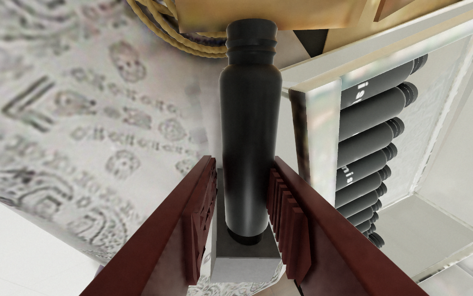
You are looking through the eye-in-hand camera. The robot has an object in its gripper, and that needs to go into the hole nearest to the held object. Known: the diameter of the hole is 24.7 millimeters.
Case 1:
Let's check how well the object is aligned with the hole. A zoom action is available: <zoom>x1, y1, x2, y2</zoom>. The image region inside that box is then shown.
<zoom>130, 16, 410, 296</zoom>
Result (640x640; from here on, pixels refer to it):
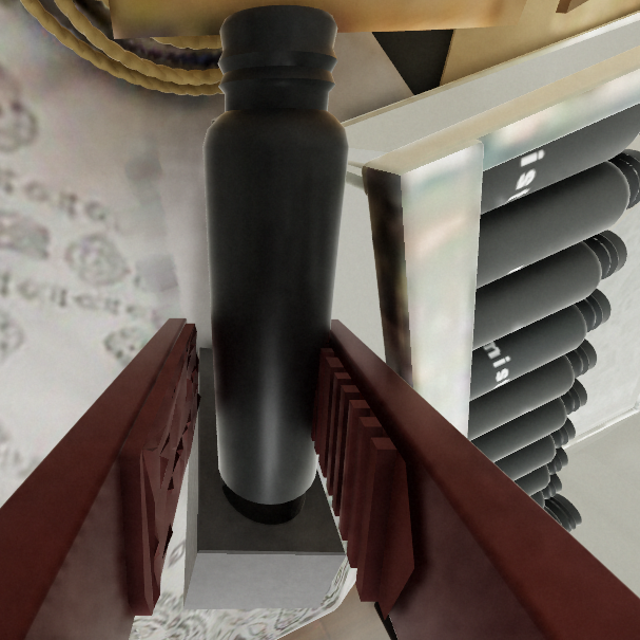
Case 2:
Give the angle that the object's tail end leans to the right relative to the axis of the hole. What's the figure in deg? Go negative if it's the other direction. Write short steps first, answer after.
Leading end at [267, 464]
50 mm back along its center line: [272, 263]
If it were straight, that would be at [331, 270]
The difference has a component of 56.9 px to the left
At about 5.5 px/mm, that's 56.9 / 5.5 = 10.3 mm
Its tail end leans asin(10.3 / 50) = 12° that way, so its leading end points to the right
Answer: -12
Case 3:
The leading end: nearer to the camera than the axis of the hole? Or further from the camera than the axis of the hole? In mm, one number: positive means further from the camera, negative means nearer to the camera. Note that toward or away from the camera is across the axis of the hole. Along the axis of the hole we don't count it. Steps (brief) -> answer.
Leading end at [267, 464], hole at [263, 481]
Gap along the axis ≈ 18.1 mm
Pushed straight in, it lands at [251, 513]
Its miss has a component of 34.4 px nearer to the camera
Scale that way ≈ 3.17 px/mm
Offset = 34.4 / 3.17 = 10.9 mm
Answer: -10.9
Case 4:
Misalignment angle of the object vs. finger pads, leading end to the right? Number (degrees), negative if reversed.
1
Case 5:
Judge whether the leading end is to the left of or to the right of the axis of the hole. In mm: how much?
0.4 mm left
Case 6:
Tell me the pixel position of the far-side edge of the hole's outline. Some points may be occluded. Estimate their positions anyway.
[273, 450]
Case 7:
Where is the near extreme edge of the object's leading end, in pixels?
[253, 507]
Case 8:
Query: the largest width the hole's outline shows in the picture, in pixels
90
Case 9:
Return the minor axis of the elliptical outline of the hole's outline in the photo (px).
71
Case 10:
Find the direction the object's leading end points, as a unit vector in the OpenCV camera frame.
[0.01, 0.91, 0.41]
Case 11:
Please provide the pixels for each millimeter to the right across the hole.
3.6
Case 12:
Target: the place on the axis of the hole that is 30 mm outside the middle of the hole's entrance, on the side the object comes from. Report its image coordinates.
[290, 399]
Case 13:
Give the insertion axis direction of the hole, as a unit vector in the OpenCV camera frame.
[-0.21, 0.89, 0.41]
